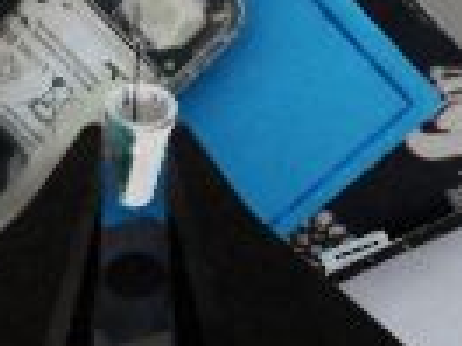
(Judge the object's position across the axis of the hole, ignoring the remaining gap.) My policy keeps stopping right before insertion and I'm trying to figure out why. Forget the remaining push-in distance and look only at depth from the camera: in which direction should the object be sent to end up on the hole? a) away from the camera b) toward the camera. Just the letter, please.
b
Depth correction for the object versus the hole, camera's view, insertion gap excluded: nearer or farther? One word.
nearer
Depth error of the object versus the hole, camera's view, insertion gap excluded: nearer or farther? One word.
farther
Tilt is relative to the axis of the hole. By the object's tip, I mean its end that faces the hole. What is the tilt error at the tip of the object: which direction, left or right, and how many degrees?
Left, 5°
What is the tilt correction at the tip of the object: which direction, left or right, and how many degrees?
Right, 5°
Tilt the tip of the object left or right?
Right
